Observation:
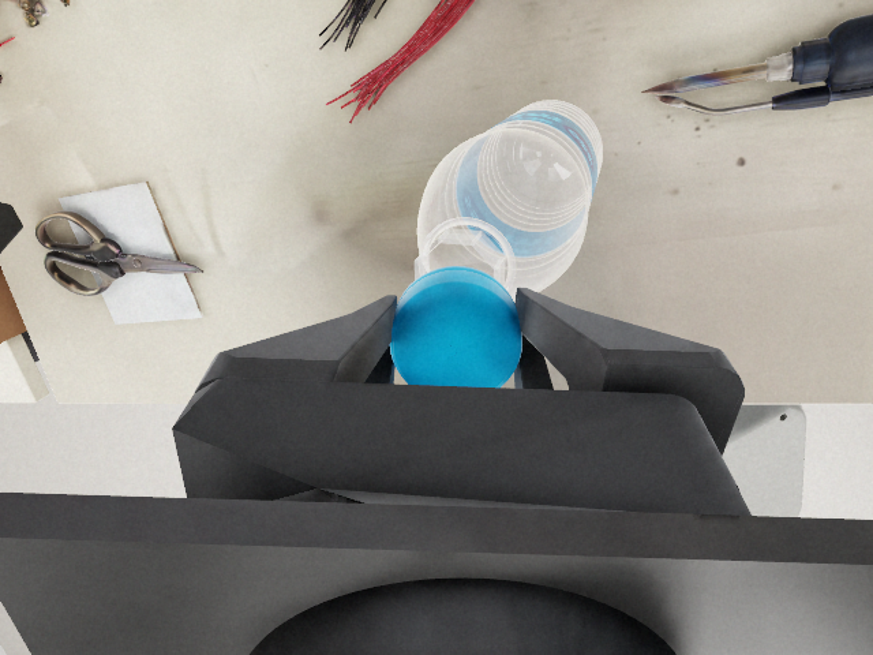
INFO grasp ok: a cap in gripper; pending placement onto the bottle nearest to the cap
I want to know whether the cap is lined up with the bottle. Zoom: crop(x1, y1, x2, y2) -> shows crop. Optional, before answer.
crop(330, 180, 590, 440)
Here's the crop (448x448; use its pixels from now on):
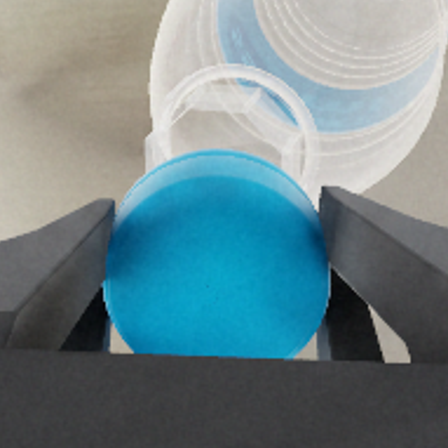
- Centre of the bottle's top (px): (215, 174)
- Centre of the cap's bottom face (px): (216, 251)
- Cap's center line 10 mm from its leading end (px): (216, 277)
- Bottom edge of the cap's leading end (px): (215, 348)
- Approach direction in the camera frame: [0.29, -0.42, 0.86]
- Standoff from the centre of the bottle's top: 22.0 mm
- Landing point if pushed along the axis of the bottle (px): (249, 198)
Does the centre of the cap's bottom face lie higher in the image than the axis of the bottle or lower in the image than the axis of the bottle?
Lower
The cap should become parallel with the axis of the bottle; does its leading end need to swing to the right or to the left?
Right
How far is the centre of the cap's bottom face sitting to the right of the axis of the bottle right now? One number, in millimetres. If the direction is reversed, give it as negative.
+6.0
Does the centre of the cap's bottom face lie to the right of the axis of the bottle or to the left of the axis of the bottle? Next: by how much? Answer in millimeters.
Right, 6.0 mm
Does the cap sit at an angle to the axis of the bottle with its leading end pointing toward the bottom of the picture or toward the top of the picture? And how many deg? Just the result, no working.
Down, 4 deg
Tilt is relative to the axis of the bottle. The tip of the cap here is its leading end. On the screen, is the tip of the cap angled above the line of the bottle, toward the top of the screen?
No
